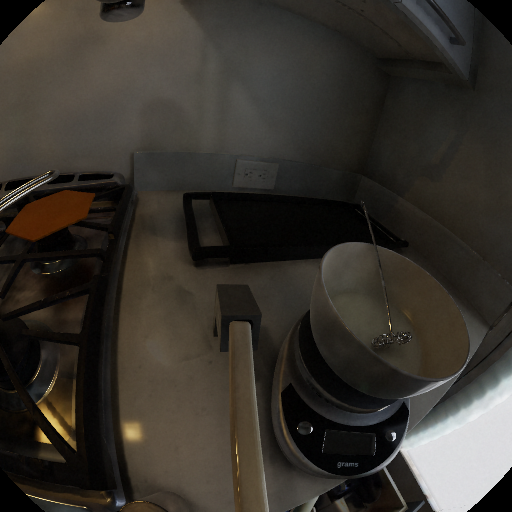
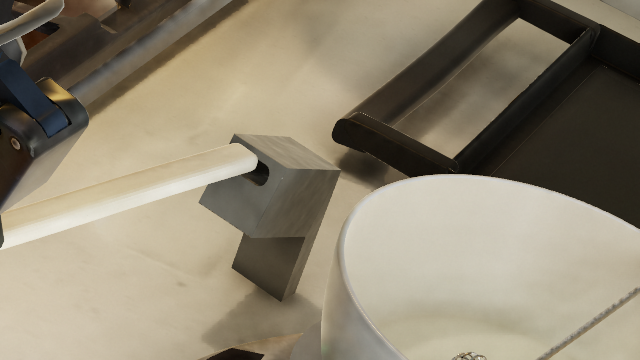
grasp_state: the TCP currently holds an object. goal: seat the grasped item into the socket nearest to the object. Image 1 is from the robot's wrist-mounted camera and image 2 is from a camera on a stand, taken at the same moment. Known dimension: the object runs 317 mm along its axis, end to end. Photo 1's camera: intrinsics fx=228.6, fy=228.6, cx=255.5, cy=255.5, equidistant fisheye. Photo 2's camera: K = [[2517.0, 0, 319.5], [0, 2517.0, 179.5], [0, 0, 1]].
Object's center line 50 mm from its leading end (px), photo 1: (242, 388)

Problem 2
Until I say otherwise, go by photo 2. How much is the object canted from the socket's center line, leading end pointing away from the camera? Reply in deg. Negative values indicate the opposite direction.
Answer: -14
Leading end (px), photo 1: (239, 322)
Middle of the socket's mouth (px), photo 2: (252, 169)
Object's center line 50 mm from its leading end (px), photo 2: (169, 180)
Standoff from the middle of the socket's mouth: 4.8 mm
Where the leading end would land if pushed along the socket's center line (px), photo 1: (238, 319)
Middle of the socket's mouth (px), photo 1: (242, 325)
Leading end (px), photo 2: (247, 155)

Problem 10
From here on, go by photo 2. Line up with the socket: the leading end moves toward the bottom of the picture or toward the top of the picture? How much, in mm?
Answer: Down, 6.1 mm

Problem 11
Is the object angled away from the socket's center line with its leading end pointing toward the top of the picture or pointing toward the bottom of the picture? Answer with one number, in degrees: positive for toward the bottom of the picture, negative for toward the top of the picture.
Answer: -14

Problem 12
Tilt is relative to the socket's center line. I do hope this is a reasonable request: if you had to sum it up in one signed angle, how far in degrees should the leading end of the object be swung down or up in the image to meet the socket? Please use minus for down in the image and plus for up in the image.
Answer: -14°
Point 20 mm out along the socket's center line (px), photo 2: (231, 169)
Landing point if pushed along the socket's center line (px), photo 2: (252, 155)
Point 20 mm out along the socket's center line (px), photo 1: (247, 341)
